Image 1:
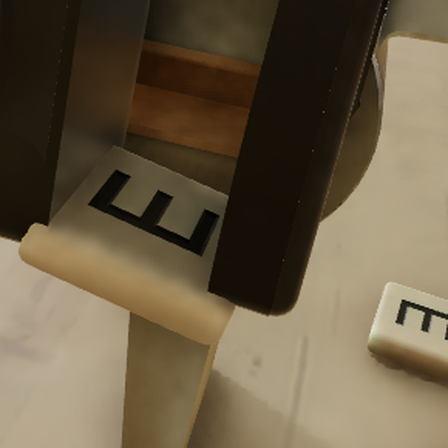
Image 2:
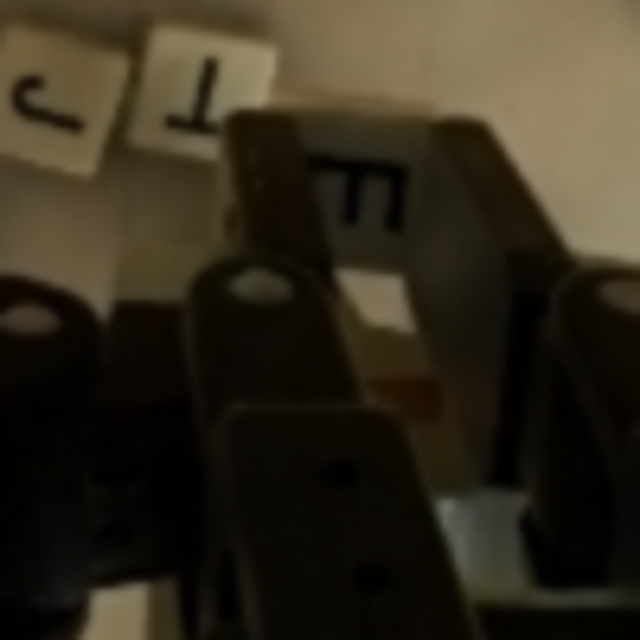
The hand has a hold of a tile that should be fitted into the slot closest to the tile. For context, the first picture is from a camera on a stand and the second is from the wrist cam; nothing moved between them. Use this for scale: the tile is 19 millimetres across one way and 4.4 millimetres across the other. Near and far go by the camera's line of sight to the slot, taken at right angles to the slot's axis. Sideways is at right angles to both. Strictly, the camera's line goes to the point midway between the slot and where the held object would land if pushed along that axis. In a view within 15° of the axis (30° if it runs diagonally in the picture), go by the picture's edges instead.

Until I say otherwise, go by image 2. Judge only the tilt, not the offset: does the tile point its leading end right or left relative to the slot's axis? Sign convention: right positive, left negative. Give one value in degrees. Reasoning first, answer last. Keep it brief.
Leading end at [340, 264]
10 mm back along its center line: [349, 180]
If it were straight, that would be at [347, 177]
The difference has a component of 2.1 px right
At about 9.39 px/mm, that's 2.1 / 9.39 = 0.2 mm
Its rear end leans asin(0.2 / 10) = 1° that way, so its leading end points left
Final answer: -1
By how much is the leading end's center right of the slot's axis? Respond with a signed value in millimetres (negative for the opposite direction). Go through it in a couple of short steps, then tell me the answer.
Leading end at [340, 264], slot at [345, 398]
Gap along the axis ≈ 13.8 mm
Pushed straight in, it lands at [331, 381]
Its miss has a component of 14.7 px left
Scale that way ≈ 9.23 px/mm
Offset = 14.7 / 9.23 = 1.6 mm
Final answer: -1.6
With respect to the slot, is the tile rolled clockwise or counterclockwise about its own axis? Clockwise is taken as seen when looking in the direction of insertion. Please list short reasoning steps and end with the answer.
Across its leading end, its midline runs from [254, 254] to [428, 274]
Matched to the slot, that would run from [254, 262] to [425, 265]
So it's rolled about 12° clockwise
Final answer: Clockwise
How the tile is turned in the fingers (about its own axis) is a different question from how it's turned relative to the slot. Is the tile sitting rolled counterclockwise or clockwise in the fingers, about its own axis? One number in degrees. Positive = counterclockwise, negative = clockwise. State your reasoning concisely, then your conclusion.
Across its leading end, its midline runs from [254, 254] to [428, 274]
Square in the fingers, that would run from [254, 261] to [426, 267]
So it's rolled about 9° clockwise
Final answer: -9
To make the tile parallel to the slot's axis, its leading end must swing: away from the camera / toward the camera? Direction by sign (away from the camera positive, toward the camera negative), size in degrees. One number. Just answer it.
-4
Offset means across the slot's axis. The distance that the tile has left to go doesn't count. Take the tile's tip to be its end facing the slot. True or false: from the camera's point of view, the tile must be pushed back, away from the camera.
False
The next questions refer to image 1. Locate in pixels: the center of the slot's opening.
[205, 102]
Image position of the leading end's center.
[177, 189]
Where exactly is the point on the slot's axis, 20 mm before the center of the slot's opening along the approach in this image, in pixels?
[158, 184]
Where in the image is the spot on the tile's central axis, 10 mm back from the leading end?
[150, 234]
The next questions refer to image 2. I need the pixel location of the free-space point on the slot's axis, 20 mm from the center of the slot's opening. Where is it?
[358, 224]
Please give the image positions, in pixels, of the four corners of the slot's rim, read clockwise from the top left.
[227, 375], [444, 378], [468, 422], [239, 419]
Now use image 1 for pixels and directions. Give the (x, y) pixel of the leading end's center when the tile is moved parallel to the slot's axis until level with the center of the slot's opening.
[206, 132]
